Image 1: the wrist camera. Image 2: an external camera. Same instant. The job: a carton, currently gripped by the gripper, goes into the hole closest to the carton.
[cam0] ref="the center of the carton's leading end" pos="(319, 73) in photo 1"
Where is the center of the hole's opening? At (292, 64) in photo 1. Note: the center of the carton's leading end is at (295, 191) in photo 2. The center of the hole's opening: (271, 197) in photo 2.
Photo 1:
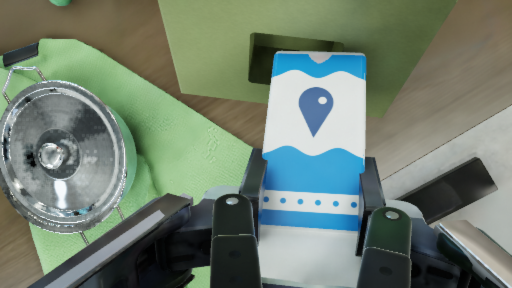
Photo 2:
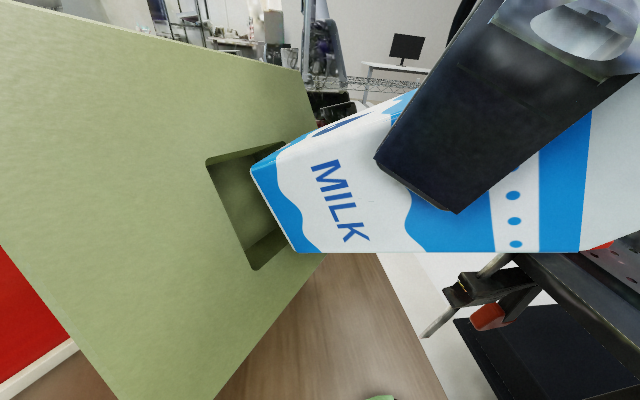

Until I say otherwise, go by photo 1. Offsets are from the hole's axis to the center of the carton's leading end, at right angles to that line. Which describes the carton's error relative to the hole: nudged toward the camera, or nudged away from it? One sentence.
It's nudged away from the camera.
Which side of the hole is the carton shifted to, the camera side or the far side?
The far side, 3.2 mm.
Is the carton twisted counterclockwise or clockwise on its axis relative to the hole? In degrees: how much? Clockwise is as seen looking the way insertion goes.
10 deg counterclockwise
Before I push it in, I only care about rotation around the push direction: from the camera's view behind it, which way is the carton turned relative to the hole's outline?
Counterclockwise
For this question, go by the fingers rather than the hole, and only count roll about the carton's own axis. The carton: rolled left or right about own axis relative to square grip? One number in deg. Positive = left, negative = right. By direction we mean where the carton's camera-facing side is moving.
4
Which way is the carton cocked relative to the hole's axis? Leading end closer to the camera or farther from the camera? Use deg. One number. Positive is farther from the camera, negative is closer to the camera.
-1
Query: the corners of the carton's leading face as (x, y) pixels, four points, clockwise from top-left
(274, 48), (364, 49), (358, 95), (282, 93)
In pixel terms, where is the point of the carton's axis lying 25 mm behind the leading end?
(315, 121)
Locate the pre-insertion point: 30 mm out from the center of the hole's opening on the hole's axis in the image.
(285, 122)
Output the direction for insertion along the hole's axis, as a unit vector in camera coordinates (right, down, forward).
[0.12, -0.91, 0.40]
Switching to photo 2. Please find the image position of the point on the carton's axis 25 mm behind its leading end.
(346, 180)
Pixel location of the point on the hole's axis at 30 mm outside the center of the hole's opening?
(338, 183)
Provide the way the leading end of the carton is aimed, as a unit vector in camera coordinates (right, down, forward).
[-0.83, 0.14, 0.54]
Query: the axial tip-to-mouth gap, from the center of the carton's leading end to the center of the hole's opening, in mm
1.7
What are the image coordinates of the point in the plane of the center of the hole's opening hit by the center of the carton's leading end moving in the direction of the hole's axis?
(292, 191)
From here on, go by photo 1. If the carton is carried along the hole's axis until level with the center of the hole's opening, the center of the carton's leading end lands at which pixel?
(319, 70)
